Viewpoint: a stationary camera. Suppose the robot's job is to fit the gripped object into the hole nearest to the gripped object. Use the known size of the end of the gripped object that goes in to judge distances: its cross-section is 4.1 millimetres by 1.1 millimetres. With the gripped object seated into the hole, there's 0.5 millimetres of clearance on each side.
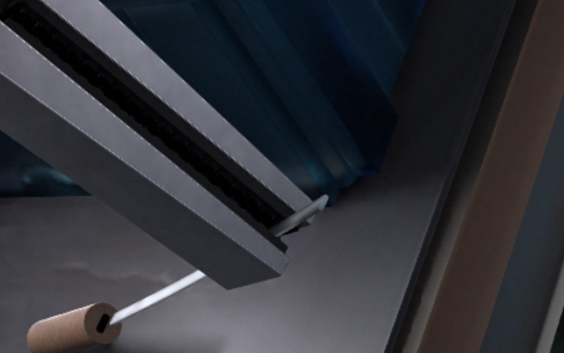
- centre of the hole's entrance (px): (103, 323)
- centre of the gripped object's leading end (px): (113, 319)
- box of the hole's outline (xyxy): [96, 313, 110, 333]
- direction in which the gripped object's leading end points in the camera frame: [-0.41, 0.23, 0.88]
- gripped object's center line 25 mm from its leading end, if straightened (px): (159, 306)
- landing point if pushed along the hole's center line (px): (109, 320)
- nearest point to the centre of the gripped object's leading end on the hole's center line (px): (107, 322)

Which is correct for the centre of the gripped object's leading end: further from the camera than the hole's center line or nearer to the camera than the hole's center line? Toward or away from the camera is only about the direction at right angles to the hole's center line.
further

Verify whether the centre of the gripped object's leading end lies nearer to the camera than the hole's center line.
no

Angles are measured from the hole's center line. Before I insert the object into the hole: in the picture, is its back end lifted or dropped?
Lifted

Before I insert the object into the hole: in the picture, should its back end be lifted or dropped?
Dropped

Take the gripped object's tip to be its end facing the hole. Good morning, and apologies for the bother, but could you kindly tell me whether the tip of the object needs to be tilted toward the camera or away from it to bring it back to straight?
Toward
